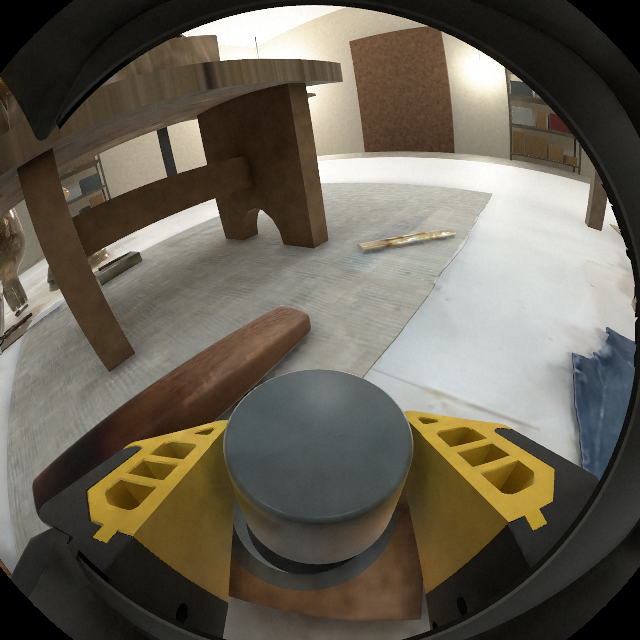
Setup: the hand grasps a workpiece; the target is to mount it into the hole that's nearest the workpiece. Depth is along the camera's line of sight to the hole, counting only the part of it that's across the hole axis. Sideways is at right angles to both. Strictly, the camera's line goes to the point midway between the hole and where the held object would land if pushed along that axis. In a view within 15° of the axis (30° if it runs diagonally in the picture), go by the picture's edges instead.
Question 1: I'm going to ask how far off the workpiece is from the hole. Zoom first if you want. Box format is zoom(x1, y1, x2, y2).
zoom(170, 320, 480, 630)
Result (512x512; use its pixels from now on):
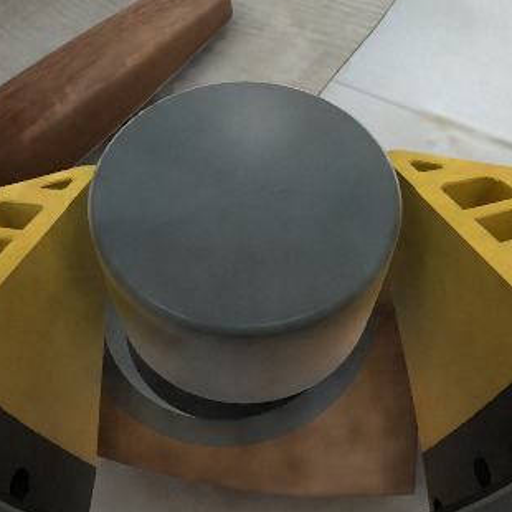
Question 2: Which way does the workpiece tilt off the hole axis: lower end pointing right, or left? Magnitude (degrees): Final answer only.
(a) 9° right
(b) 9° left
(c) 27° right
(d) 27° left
b
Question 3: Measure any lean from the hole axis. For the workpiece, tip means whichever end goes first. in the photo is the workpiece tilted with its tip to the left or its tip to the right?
left
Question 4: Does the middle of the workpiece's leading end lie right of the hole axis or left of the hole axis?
right
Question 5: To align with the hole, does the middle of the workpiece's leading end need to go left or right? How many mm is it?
left, 7.0 mm
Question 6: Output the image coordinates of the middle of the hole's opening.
(220, 300)
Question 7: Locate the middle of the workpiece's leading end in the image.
(244, 282)
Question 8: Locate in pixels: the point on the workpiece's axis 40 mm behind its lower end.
(245, 193)
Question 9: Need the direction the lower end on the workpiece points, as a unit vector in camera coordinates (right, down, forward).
[-0.01, 0.84, 0.54]
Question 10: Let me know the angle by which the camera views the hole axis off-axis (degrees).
20°
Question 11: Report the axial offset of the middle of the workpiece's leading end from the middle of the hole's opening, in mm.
4.7 mm
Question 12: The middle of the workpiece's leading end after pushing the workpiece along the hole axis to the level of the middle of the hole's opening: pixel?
(246, 288)
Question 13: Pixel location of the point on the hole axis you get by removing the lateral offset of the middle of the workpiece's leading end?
(216, 295)
